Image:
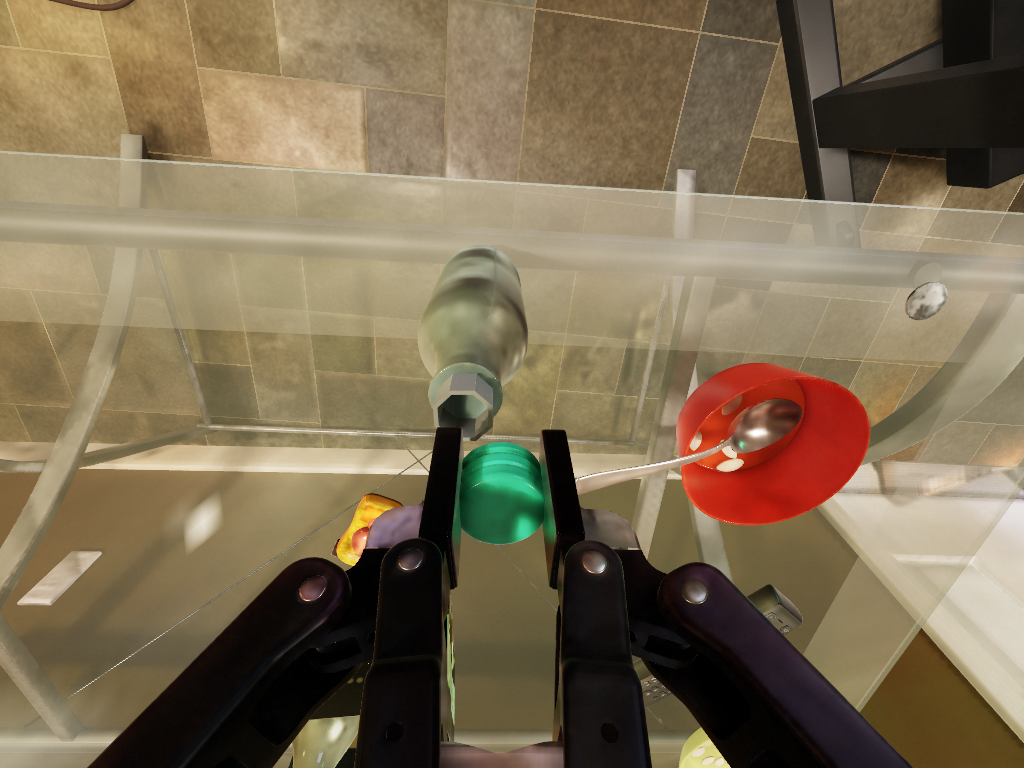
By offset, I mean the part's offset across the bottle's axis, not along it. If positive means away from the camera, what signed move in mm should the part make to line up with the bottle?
-9.6 mm

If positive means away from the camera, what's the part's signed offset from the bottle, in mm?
+9.6 mm

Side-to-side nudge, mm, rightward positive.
-12.4 mm

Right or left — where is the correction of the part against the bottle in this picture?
Left

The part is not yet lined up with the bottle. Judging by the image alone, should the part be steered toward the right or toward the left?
Toward the left
